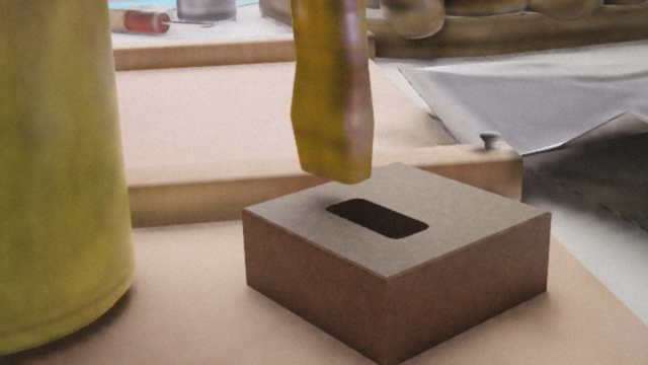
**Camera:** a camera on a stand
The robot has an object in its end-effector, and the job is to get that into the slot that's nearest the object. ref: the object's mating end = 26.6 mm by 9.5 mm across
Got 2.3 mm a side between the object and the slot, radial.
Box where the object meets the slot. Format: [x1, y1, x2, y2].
[150, 0, 510, 360]
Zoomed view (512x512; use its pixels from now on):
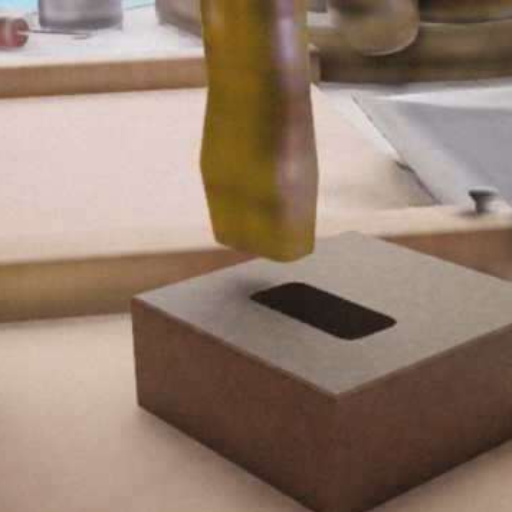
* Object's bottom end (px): (263, 250)
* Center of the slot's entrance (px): (321, 309)
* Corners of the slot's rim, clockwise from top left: (243, 296), (296, 279), (403, 322), (349, 342)
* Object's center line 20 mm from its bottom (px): (255, 157)
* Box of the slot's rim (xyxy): [243, 279, 403, 342]
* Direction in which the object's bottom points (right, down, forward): [0.08, 0.92, 0.38]
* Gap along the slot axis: 7.8 mm
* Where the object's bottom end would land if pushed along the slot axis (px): (264, 286)
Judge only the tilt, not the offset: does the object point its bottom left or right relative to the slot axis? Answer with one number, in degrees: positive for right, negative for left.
3.0
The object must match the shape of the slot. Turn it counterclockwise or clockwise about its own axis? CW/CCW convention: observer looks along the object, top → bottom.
Clockwise
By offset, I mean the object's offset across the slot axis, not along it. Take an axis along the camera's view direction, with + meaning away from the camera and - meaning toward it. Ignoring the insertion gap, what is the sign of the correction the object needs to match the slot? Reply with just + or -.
-
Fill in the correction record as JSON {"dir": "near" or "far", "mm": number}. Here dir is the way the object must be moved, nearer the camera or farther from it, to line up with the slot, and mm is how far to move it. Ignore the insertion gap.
{"dir": "near", "mm": 13.0}
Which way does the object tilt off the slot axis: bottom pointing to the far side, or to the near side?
Far side
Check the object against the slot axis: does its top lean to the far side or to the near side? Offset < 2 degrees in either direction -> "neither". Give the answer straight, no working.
Near side
